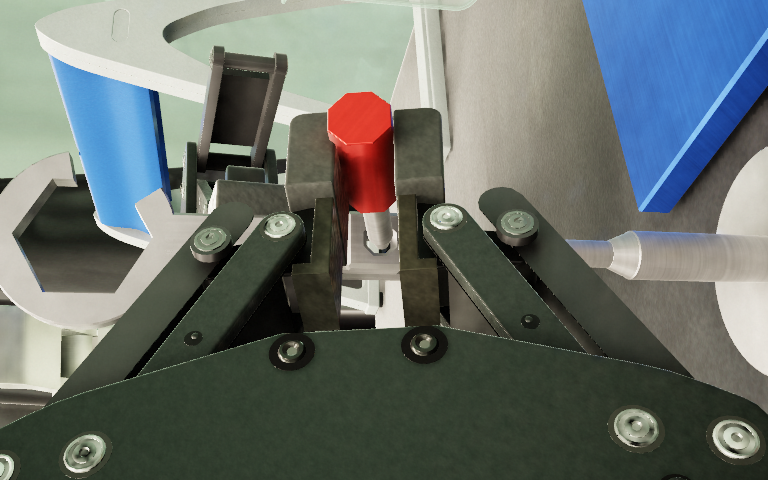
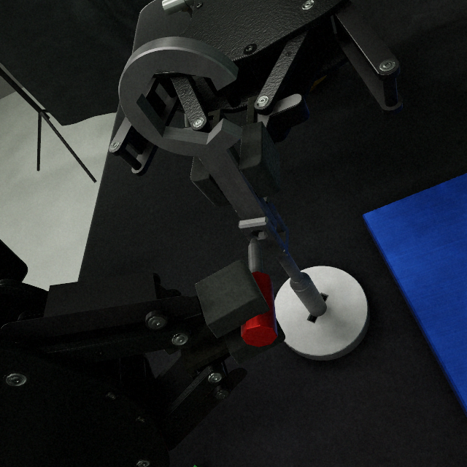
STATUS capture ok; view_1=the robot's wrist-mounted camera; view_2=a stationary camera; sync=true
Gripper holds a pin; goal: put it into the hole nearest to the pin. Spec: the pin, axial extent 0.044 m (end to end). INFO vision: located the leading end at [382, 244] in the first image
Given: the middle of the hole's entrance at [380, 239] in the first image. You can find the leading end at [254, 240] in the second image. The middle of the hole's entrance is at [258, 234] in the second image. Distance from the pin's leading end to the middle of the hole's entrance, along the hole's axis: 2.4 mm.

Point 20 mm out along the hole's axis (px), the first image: [401, 213]
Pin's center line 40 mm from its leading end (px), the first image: [361, 130]
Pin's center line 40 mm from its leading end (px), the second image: [258, 326]
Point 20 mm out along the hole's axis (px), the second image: [253, 282]
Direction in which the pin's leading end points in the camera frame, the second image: [0.01, -0.64, 0.77]
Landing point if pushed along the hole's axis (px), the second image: [254, 235]
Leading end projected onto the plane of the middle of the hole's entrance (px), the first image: [379, 246]

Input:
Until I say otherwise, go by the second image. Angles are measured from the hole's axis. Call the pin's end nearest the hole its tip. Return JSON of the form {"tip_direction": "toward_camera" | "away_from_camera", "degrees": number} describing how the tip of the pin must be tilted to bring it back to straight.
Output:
{"tip_direction": "toward_camera", "degrees": 19.8}

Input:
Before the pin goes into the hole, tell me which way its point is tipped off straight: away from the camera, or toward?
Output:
Away

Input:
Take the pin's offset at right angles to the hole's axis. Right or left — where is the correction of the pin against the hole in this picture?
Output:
Right

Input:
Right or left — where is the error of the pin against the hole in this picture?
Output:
Left

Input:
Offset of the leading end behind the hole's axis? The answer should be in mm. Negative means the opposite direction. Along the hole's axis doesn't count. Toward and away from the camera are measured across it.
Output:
0.6
